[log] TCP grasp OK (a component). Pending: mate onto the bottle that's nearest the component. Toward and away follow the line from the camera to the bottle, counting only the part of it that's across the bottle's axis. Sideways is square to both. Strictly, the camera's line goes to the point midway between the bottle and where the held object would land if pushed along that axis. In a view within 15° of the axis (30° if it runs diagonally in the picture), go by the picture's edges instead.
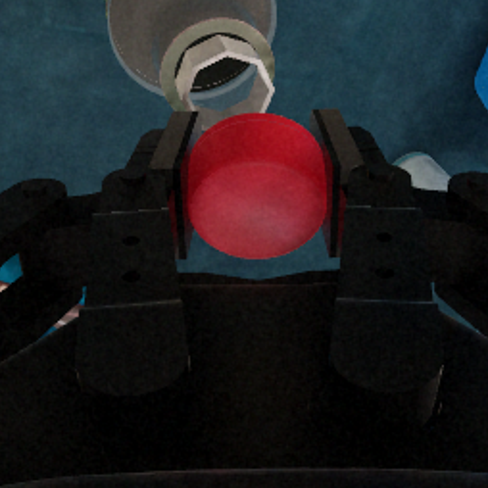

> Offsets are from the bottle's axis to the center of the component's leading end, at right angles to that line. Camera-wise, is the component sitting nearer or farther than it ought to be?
farther
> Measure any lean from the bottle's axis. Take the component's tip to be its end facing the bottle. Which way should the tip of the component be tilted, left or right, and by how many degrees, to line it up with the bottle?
Left, 14 degrees
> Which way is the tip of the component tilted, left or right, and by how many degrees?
Right, 14 degrees
